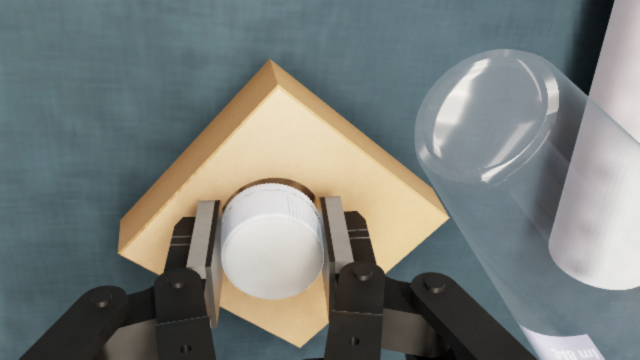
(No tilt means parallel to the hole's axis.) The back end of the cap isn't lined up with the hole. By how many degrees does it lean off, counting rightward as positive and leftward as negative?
-6.4°
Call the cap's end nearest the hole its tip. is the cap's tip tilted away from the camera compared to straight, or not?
yes
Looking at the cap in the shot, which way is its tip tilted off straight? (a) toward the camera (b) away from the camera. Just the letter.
b
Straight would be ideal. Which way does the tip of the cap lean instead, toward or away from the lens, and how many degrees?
Away from the lens, 7.6°
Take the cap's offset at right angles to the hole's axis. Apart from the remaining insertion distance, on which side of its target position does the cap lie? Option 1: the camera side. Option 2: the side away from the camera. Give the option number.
1
